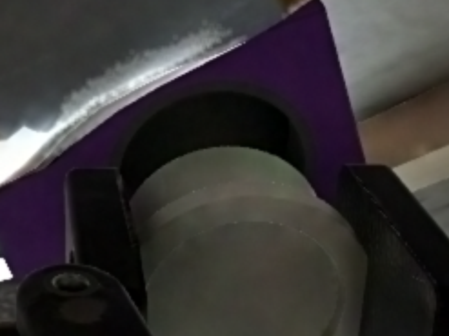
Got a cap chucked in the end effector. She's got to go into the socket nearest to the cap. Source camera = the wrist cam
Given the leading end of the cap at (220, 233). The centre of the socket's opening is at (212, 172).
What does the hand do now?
Swing the cap's tail end 2° away from the viewer, pivoting on its leading end. Shift the cap 1.8 mm to the right and 5.3 mm away from the viewer. Then push it straight in.
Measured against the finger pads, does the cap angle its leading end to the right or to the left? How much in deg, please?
0°
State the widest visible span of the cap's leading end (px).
204 px
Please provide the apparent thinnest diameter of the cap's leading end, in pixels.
167 px
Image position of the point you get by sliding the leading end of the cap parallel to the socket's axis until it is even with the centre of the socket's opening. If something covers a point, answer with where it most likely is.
(193, 149)
